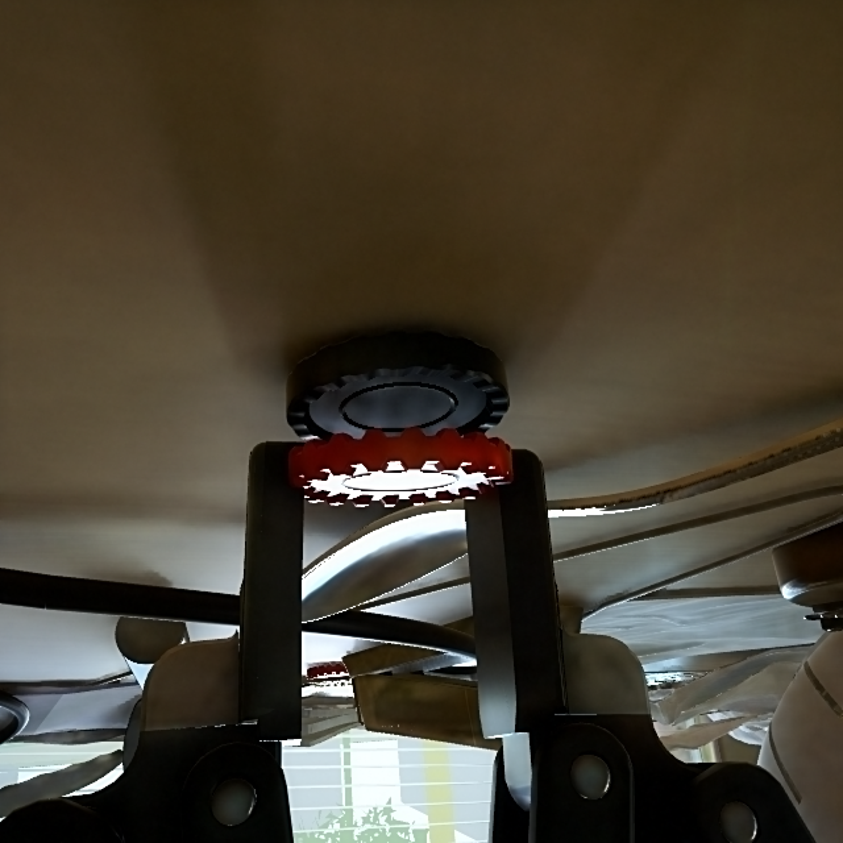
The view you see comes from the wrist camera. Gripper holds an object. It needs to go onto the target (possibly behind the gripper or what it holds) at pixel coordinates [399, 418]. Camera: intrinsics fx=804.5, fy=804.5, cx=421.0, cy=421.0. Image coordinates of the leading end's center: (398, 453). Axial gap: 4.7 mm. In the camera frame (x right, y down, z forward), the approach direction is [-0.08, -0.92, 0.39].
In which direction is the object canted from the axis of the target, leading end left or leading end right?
Right
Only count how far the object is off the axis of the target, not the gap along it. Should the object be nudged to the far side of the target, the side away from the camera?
No
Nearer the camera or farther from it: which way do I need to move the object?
Nearer the camera.
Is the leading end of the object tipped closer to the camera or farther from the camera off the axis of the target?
Closer
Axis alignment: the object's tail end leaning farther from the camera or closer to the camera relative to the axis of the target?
Farther
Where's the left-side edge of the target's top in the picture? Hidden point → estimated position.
(286, 426)
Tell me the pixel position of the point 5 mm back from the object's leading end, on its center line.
(400, 487)
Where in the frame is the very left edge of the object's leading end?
(287, 457)
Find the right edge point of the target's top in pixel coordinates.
(510, 410)
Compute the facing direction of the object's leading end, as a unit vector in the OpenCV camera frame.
[-0.04, -0.97, 0.24]
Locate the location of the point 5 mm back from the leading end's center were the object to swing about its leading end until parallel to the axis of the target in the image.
(401, 486)
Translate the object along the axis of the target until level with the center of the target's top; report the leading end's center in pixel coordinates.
(396, 423)
